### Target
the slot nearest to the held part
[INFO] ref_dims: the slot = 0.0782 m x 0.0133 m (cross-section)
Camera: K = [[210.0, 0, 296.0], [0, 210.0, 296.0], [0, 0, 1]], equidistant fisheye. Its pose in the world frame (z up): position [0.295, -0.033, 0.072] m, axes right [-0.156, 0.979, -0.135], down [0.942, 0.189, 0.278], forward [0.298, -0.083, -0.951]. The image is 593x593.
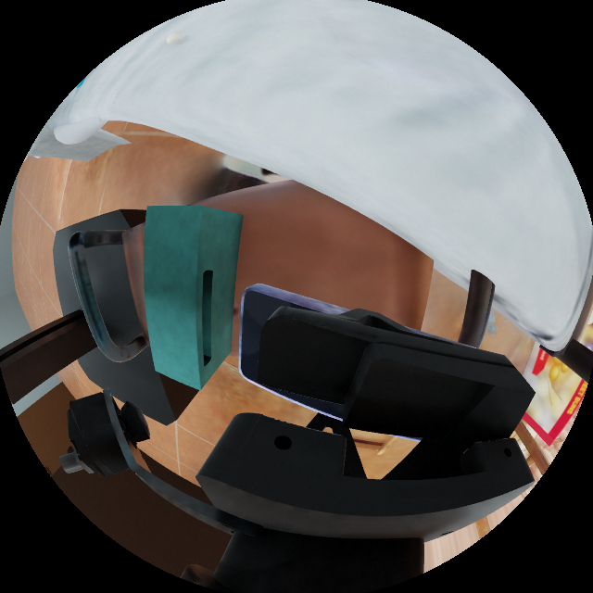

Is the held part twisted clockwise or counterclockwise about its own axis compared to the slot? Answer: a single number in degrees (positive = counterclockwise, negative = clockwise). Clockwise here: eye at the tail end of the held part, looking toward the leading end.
+2.2
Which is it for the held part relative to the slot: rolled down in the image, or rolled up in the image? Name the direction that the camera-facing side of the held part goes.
Down
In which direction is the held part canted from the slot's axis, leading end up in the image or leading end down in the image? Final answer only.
Up
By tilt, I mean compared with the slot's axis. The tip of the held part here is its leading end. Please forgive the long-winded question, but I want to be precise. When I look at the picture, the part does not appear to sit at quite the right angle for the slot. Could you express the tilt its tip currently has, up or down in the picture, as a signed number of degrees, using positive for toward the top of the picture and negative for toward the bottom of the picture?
+8.0°
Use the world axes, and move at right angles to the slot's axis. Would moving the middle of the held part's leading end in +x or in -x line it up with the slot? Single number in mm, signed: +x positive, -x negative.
-2.2
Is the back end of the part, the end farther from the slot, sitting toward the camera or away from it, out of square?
Toward the camera
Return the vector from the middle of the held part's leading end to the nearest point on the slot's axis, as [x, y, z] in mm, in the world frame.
[-2.2, 0.0, 2.0]
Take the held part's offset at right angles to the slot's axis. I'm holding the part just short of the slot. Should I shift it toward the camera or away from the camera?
I should shift it toward the camera.
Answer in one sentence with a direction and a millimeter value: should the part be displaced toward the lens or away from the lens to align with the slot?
It should be displaced 2.9 mm toward the lens.
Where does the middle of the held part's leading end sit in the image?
[243, 332]
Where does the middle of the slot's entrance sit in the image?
[206, 321]
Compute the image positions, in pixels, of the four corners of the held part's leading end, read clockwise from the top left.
[240, 290], [251, 286], [246, 364], [237, 371]
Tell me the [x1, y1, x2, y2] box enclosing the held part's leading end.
[237, 286, 251, 371]
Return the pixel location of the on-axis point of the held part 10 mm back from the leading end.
[254, 337]
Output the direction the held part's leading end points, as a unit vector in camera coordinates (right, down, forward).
[-0.90, -0.27, 0.33]
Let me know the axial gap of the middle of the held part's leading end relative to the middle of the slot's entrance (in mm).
29.2 mm
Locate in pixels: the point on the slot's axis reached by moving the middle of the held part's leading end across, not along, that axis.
[242, 331]
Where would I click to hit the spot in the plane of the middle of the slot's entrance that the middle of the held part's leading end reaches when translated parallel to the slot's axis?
[208, 323]
